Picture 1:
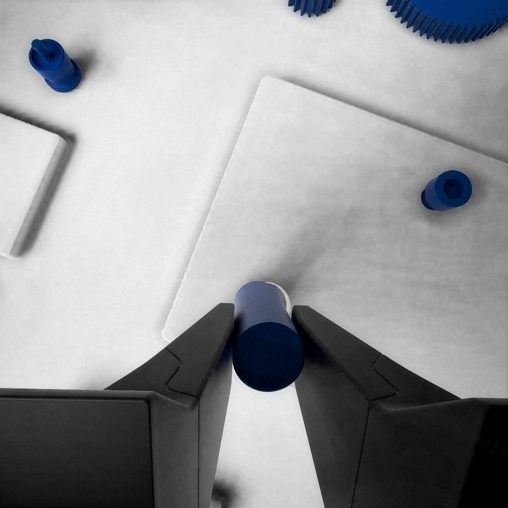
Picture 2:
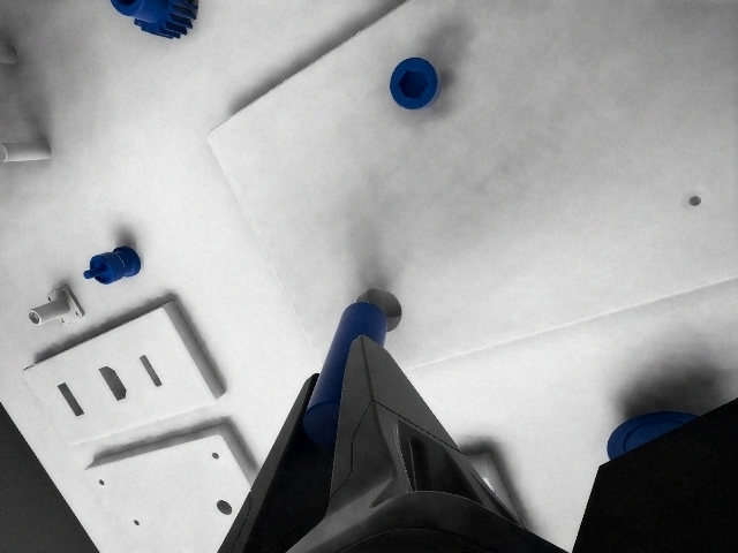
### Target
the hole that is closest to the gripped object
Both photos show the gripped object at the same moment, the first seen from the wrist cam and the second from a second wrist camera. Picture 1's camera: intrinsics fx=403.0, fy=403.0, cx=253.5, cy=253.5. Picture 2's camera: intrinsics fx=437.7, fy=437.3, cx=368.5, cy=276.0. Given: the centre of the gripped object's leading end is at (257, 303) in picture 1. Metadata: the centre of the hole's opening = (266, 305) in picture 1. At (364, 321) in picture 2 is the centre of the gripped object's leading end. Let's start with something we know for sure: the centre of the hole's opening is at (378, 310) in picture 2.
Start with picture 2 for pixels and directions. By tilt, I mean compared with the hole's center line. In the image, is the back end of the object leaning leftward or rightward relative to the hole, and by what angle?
Rightward, 10°
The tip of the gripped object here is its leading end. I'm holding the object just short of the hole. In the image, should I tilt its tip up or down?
Down
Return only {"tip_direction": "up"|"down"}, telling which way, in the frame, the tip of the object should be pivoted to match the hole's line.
{"tip_direction": "down"}
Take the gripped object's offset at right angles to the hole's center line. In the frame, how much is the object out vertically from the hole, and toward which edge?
1.9 mm, toward the bottom edge
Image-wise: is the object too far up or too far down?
Too far down
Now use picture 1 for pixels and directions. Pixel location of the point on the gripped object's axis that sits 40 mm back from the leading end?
(265, 344)
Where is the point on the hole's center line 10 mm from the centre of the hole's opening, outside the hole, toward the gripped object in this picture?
(267, 307)
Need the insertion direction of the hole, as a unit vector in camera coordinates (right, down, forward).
[-0.01, 0.09, 1.00]
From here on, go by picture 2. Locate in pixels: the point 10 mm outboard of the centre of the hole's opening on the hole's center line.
(369, 322)
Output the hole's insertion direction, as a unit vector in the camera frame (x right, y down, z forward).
[0.30, -0.31, 0.90]
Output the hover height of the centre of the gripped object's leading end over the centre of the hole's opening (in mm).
6.4 mm
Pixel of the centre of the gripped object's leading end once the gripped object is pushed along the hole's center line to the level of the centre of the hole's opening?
(370, 314)
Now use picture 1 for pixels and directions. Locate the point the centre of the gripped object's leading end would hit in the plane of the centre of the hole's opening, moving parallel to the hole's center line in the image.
(256, 303)
